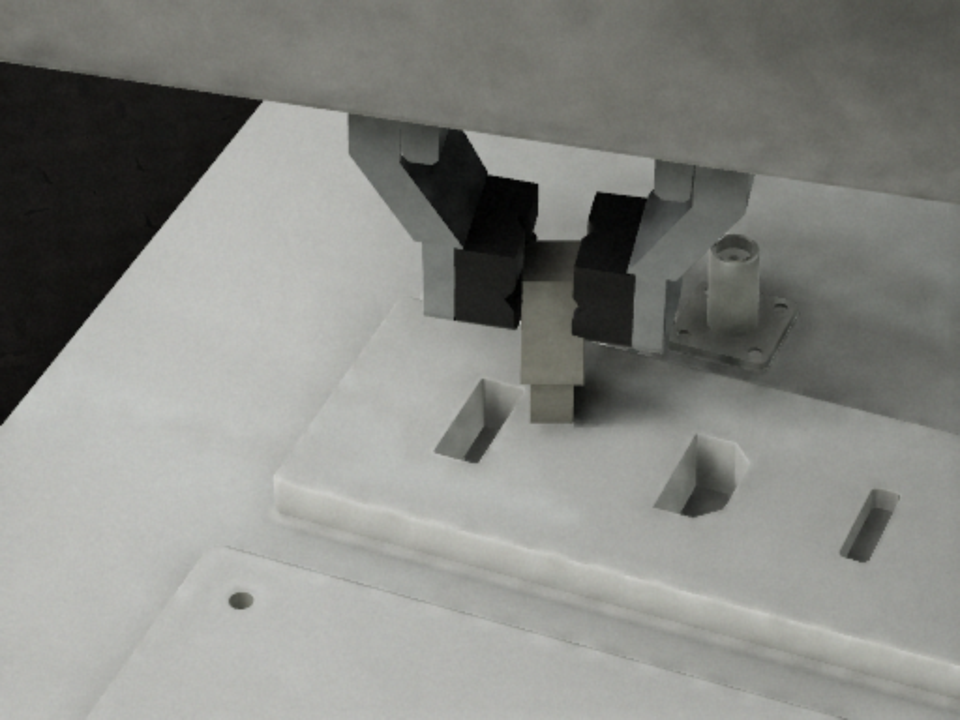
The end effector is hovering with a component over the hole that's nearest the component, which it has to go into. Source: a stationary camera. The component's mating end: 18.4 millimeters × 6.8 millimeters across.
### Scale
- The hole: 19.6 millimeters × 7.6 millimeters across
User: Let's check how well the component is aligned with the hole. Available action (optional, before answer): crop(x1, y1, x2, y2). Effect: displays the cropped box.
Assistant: crop(330, 170, 740, 580)
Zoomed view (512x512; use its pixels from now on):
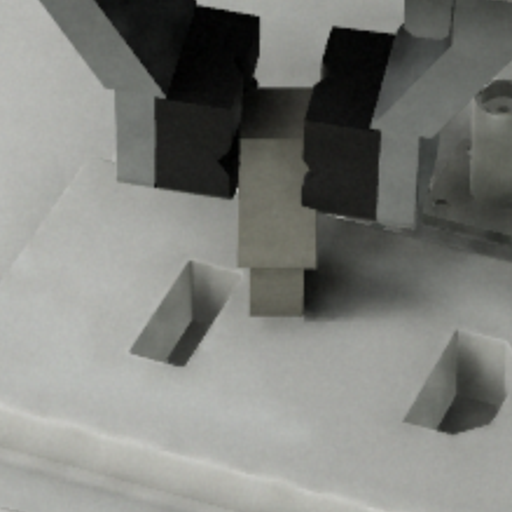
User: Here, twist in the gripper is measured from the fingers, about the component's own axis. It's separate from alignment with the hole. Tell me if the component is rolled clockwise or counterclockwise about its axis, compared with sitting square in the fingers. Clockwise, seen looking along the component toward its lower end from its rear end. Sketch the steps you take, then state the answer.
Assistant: Across its lower end, its midline runs from (249, 266) to (302, 266)
Square in the fingers, that would run from (249, 262) to (302, 270)
So it's rolled about 11° counterclockwise
So: counterclockwise
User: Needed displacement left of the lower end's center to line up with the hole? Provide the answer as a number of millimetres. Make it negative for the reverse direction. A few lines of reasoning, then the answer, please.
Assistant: Lower end at (276, 266), hole at (187, 312)
Gap along the axis ≈ 2.1 mm
Pushed straight in, it lands at (276, 279)
Its miss has a component of 90.0 px right
Scale that way ≈ 7.91 px/mm
Offset = 90.0 / 7.91 = 11.4 mm
So: 11.4
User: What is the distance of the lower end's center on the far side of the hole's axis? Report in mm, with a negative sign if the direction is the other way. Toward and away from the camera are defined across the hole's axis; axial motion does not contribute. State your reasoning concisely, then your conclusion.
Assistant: Lower end at (276, 266), hole at (187, 312)
Gap along the axis ≈ 2.1 mm
Pushed straight in, it lands at (276, 279)
Its miss has a component of 30.7 px farther from the camera
Scale that way ≈ 5.13 px/mm
Offset = 30.7 / 5.13 = 6.0 mm
So: 6.0
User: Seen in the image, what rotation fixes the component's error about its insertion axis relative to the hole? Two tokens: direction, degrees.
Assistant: clockwise 23
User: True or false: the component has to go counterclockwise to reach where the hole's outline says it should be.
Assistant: False.
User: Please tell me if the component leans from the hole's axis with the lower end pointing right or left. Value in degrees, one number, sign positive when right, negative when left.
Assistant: -1
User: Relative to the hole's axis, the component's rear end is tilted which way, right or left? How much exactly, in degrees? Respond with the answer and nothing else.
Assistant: right, 1°
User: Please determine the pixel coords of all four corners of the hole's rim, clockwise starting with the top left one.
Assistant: (190, 258), (244, 272), (183, 367), (128, 352)
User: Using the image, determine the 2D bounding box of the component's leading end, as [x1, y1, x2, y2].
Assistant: [248, 217, 303, 316]
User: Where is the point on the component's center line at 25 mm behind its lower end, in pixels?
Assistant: (278, 116)
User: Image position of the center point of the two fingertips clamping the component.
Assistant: (278, 179)
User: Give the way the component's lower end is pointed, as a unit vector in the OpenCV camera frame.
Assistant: [0.00, 0.74, 0.68]
